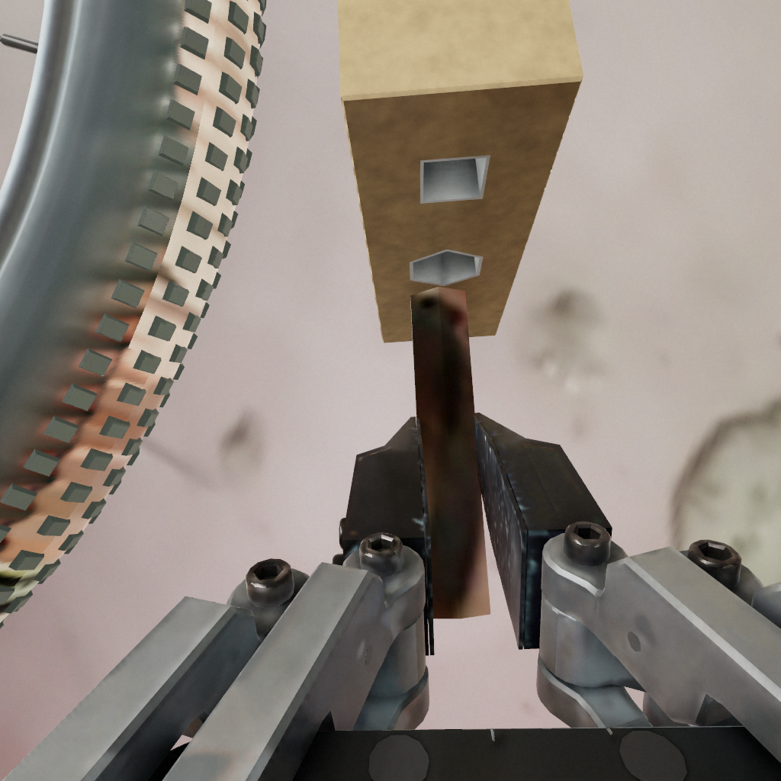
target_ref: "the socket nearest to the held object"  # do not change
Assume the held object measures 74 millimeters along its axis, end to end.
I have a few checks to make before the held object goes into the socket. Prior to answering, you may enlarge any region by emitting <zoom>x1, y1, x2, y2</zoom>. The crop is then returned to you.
<zoom>250, 180, 580, 510</zoom>
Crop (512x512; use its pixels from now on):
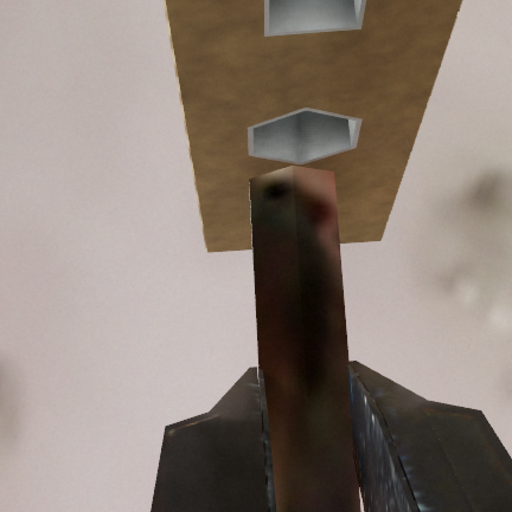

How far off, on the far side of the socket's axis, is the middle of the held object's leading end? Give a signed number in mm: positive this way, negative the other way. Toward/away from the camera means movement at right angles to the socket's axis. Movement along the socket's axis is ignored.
0

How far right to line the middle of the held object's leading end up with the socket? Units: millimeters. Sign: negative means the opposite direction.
3

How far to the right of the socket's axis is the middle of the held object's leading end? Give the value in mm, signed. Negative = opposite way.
-3

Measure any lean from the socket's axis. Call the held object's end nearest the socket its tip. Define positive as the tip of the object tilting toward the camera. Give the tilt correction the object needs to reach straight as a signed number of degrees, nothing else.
-2

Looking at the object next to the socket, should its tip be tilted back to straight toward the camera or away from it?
Its tip should be tilted back away from the camera.

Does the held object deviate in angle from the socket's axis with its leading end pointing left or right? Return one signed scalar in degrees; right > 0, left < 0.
-1

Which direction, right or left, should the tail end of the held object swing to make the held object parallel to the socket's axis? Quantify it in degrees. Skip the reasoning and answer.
1° left

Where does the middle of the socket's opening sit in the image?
[303, 137]

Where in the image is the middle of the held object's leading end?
[290, 184]

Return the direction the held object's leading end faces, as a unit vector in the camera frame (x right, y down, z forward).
[-0.07, -0.96, 0.26]

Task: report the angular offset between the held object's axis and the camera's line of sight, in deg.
66

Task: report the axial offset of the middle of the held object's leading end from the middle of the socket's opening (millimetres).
8

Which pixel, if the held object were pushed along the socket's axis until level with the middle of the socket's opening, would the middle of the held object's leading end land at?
[286, 140]

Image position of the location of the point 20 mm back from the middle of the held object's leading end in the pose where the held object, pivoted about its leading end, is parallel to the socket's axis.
[300, 301]
